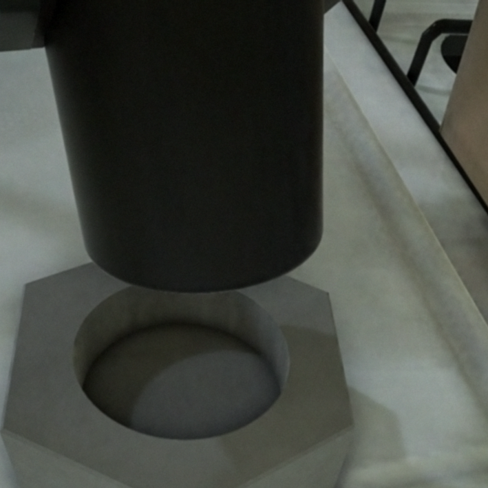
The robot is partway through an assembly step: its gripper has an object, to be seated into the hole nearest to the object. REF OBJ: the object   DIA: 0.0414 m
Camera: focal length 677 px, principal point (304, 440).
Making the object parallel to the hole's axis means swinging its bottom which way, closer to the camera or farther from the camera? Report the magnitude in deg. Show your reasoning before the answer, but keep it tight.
If it were straight, the object would be seen about 51° from end-on
It's seen about 65° from end-on
Its upper end leans 65 - 51 = 14° farther from the camera, so its bottom points closer to the camera
Final answer: farther, 14 deg

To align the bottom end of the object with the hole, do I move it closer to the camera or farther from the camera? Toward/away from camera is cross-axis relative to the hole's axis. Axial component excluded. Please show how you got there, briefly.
Bottom at (206, 240), hole at (184, 351)
Gap along the axis ≈ 26.3 mm
Pushed straight in, it lands at (202, 342)
Its miss has a component of 10.0 px farther from the camera
Scale that way ≈ 3.61 px/mm
Offset = 10.0 / 3.61 = 2.8 mm
Final answer: closer

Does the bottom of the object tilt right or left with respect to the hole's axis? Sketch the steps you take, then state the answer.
Bottom at (206, 240)
30 mm back along its center line: (186, 48)
If it were straight, that would be at (212, 68)
The difference has a component of 26.4 px left
At about 7.07 px/mm, that's 26.4 / 7.07 = 3.7 mm
Its upper end leans asin(3.7 / 30) = 7° that way, so its bottom points right
Final answer: right

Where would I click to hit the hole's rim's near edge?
(181, 439)

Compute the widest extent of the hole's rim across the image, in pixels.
216 px

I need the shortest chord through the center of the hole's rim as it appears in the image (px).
161 px

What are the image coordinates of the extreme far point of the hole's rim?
(186, 278)

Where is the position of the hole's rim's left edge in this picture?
(72, 347)

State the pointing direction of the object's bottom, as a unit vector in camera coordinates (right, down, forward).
[0.00, 0.75, 0.66]

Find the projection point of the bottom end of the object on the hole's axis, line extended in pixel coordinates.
(184, 249)
